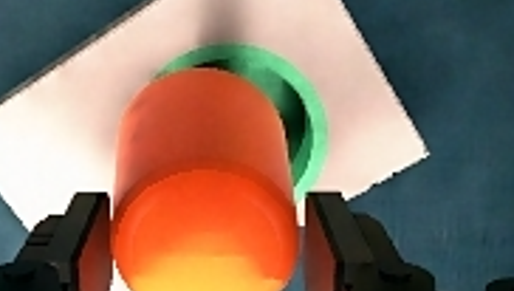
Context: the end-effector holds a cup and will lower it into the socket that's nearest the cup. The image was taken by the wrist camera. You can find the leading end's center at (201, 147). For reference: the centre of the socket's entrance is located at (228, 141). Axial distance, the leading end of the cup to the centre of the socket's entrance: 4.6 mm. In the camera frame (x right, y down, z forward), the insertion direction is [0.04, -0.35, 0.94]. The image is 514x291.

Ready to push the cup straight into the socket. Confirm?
No. Tilt the cup's rear end 5° nearer to the camera, pivoting on its leading end. Shift the cup 7.5 mm to the right. Then slide it straight in.
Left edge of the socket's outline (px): (145, 141)
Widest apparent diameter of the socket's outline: 168 px
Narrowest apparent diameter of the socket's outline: 158 px
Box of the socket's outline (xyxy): [145, 59, 312, 217]
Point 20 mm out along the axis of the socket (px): (229, 166)
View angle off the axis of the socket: 18°
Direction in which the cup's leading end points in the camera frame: [0.03, -0.43, 0.90]
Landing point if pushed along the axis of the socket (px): (201, 142)
